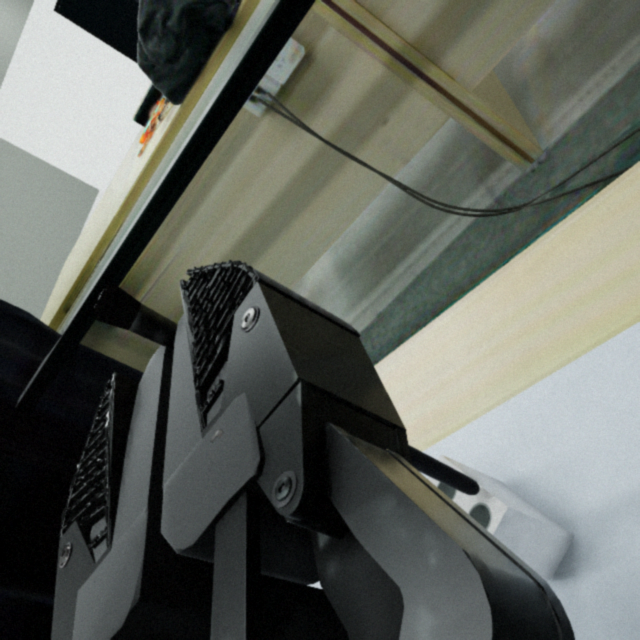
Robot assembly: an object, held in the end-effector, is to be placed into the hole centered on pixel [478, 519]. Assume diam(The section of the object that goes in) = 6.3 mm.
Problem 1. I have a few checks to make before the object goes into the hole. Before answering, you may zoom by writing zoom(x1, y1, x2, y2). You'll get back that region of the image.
zoom(410, 420, 530, 540)
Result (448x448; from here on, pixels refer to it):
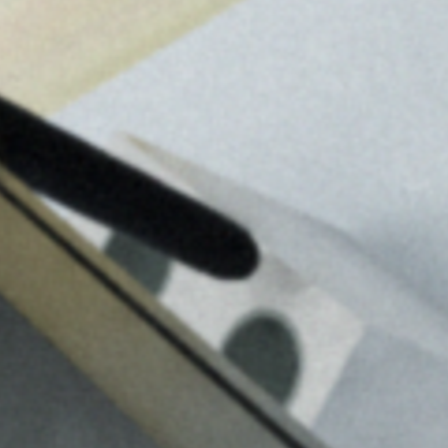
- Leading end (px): [250, 263]
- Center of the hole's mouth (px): [257, 369]
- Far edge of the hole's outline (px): [221, 353]
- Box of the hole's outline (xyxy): [217, 316, 298, 423]
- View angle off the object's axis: 45°
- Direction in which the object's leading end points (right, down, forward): [0.77, 0.46, 0.44]
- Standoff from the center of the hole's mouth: 2.7 mm
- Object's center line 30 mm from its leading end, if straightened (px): [25, 166]
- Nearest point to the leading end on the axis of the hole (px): [237, 361]
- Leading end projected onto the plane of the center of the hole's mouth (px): [269, 271]
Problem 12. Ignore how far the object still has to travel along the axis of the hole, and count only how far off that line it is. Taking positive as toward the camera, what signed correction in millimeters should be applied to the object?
+2.8 mm
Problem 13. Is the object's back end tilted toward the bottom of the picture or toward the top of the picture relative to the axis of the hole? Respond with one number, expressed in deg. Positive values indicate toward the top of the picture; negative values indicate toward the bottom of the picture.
+3
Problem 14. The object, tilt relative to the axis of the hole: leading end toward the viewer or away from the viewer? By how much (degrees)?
Away, 2°
